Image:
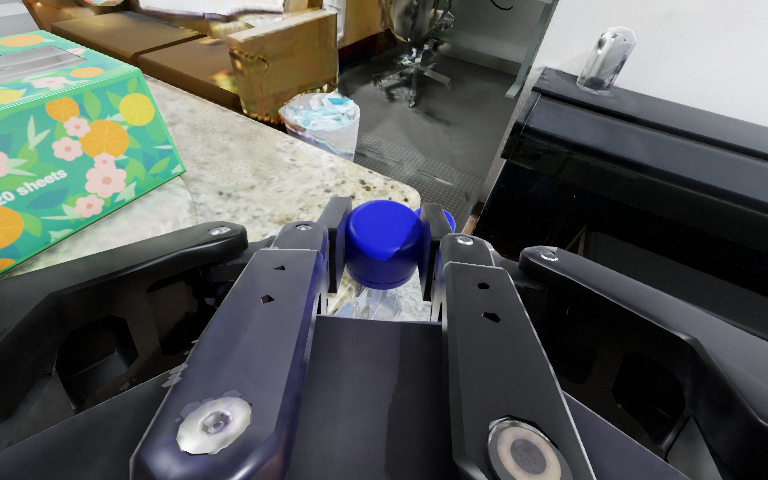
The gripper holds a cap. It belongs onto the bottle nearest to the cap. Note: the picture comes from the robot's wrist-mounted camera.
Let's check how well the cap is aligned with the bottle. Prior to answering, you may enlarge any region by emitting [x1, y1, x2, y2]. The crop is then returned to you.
[290, 160, 480, 350]
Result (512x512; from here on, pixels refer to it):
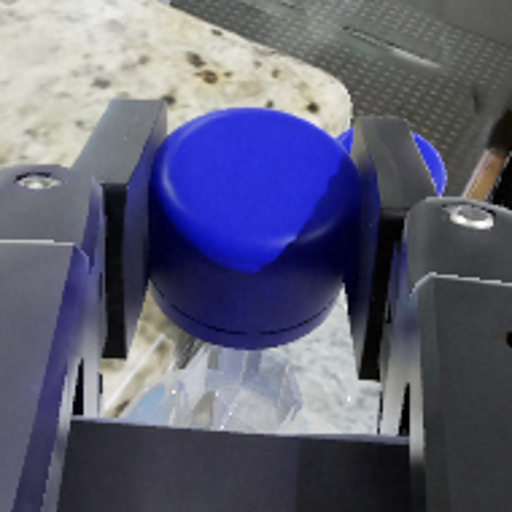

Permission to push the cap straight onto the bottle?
No. Shift the cap 2.3 mm right and 2.7 mm away from the camera. Then push it straight on.
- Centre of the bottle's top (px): (240, 391)
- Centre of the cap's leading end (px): (244, 267)
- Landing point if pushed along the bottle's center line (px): (225, 402)
